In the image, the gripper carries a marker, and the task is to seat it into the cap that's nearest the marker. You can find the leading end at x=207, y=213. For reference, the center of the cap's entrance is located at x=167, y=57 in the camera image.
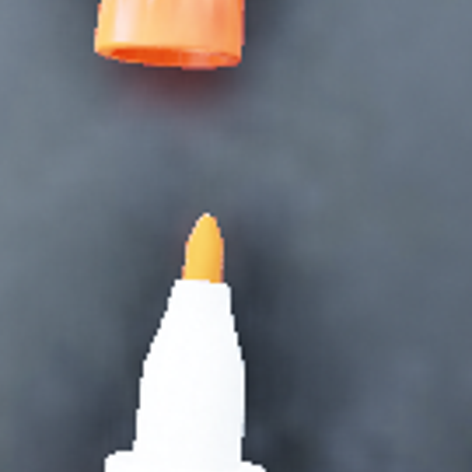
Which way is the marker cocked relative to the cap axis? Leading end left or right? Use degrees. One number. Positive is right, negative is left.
0
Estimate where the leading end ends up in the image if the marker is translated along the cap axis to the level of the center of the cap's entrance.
x=219, y=66
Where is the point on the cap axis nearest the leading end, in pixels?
x=155, y=210
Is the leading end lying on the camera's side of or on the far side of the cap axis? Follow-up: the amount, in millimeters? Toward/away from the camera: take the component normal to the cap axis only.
Can't tell exactly from this view: probably between 1.0 mm to the camera's side and 11.0 mm to the far side. A closer look or another angle would help.
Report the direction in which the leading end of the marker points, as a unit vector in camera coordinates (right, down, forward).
[0.09, -0.99, 0.07]
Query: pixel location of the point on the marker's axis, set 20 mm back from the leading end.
x=191, y=412
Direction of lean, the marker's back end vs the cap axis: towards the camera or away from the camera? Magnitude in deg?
Towards, 6 deg
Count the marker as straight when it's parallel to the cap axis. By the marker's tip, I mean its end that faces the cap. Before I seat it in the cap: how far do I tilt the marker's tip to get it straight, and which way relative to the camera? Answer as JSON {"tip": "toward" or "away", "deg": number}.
{"tip": "toward", "deg": 6}
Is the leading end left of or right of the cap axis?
Right
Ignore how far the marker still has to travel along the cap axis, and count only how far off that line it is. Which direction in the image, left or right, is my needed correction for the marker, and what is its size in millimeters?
Left, 5.2 mm
